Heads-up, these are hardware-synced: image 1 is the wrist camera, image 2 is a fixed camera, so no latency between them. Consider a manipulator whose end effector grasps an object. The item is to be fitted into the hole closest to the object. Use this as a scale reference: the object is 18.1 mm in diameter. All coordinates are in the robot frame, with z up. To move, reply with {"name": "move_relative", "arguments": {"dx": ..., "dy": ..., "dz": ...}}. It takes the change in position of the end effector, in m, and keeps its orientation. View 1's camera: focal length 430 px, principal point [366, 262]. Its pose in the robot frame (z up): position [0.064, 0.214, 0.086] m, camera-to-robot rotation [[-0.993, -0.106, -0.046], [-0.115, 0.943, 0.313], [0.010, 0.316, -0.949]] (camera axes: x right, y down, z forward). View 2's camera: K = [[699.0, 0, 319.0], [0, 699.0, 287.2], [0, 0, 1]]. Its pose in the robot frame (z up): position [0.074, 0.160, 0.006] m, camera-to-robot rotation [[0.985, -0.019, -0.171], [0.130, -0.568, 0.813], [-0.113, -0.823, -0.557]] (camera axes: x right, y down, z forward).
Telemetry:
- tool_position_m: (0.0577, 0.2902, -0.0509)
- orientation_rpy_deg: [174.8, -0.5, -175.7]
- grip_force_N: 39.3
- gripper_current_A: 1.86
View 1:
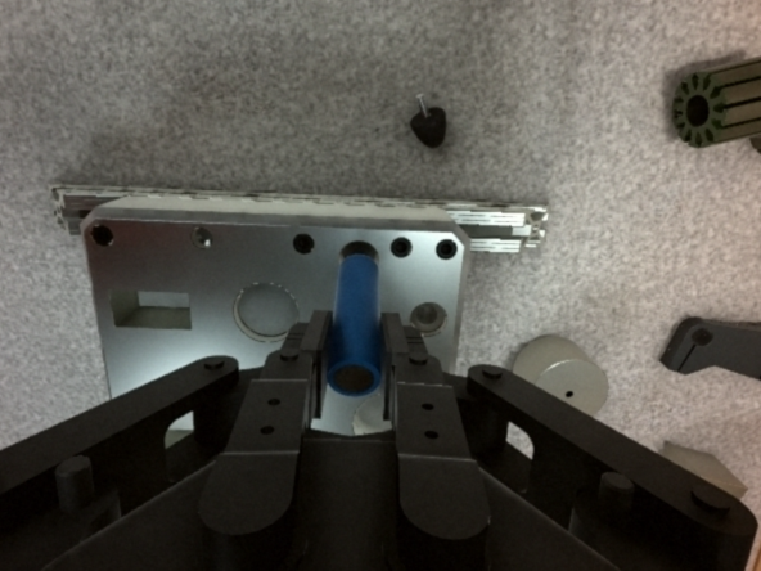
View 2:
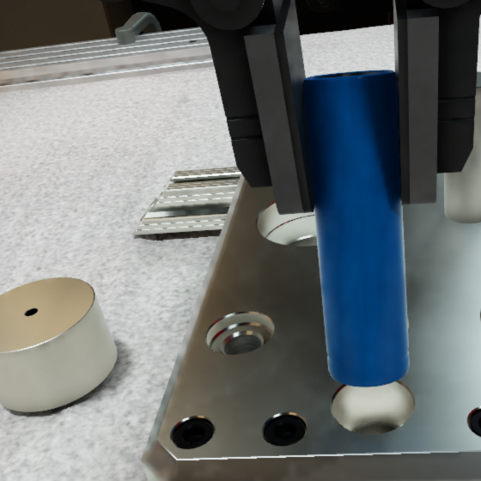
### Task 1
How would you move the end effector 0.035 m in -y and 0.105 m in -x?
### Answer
{"name": "move_relative", "arguments": {"dx": -0.1050, "dy": -0.0350, "dz": 0.0000}}
